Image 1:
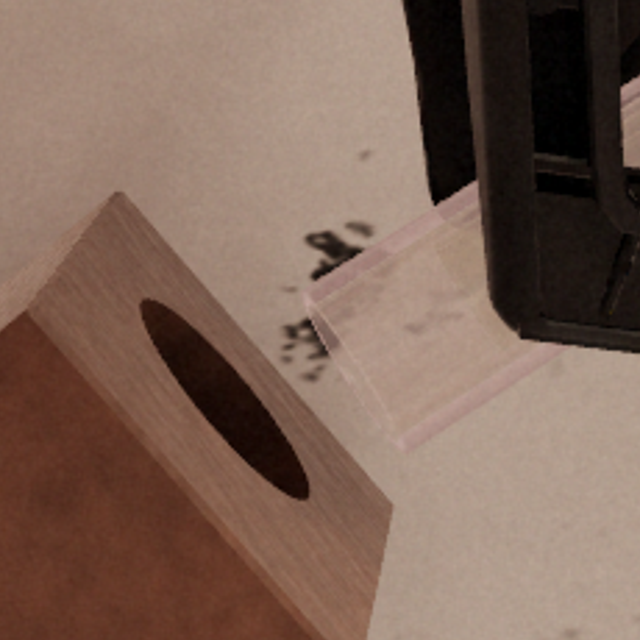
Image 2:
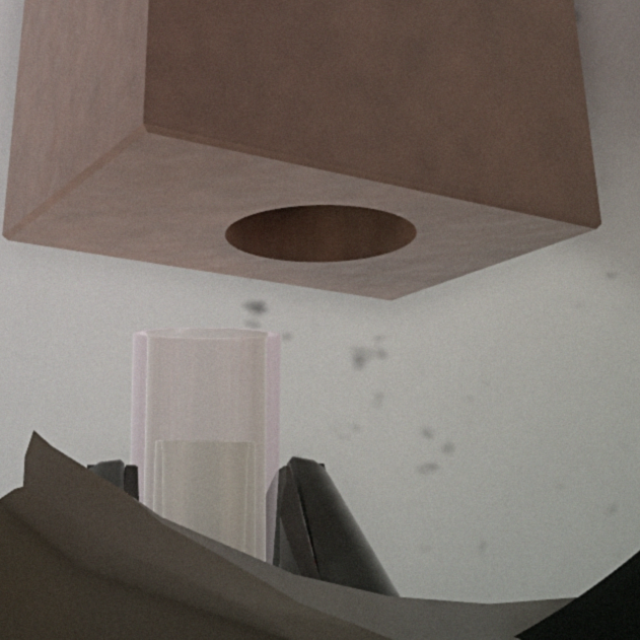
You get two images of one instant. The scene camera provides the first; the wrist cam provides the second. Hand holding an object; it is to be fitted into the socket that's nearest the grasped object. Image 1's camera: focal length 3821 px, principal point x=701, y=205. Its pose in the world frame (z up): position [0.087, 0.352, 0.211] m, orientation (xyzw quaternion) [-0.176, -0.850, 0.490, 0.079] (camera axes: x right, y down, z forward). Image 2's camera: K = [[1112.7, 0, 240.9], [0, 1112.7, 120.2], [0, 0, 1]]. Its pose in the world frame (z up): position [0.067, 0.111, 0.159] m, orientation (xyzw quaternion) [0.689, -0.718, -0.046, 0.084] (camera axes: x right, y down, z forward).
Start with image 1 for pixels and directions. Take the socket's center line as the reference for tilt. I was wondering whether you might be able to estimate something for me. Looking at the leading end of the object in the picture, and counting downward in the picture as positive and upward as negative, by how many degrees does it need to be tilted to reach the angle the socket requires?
+6°

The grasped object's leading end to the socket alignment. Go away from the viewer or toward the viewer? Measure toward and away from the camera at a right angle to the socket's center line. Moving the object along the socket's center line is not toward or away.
away

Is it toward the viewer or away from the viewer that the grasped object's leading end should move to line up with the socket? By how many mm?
away, 11.4 mm

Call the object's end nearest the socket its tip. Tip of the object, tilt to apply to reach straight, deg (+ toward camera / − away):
-5°

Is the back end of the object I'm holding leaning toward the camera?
No.
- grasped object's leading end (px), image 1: x=352, y=373
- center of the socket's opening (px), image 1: x=225, y=399
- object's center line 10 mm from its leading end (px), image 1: x=461, y=303
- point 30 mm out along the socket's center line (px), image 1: x=512, y=163
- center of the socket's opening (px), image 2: x=320, y=235
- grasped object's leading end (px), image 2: x=207, y=333
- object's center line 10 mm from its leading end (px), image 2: x=205, y=434
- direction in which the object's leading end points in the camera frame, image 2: [0.01, -0.97, 0.26]
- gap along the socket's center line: 11.4 mm
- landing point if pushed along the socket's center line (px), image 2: x=209, y=227
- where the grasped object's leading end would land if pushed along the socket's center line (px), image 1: x=240, y=465
